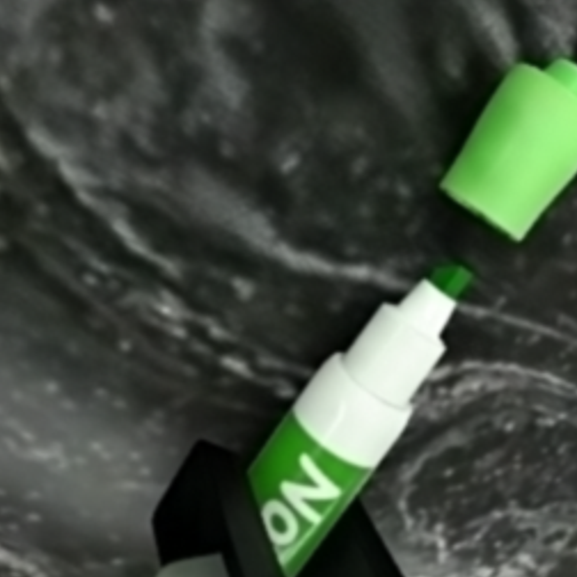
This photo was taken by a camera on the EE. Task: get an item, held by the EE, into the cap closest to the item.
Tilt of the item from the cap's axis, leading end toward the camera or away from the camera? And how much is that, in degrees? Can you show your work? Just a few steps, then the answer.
If it were straight, the item would be seen about 92° from end-on
It's seen about 91° from end-on
Its back end leans 92 - 91 = 1° toward the camera, so its leading end points away from the camera
Answer: Away, 1°
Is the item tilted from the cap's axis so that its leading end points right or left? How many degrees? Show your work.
Leading end at (462, 267)
50 mm back along its center line: (288, 506)
If it were straight, that would be at (298, 508)
The difference has a component of 9.8 px left
At about 5.95 px/mm, that's 9.8 / 5.95 = 1.6 mm
Its back end leans asin(1.6 / 50) = 2° that way, so its leading end points right
Answer: Right, 2°
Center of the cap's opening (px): (478, 214)
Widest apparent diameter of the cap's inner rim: 81 px
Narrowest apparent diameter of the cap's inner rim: 4 px
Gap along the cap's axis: 8.3 mm
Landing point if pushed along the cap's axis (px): (492, 223)
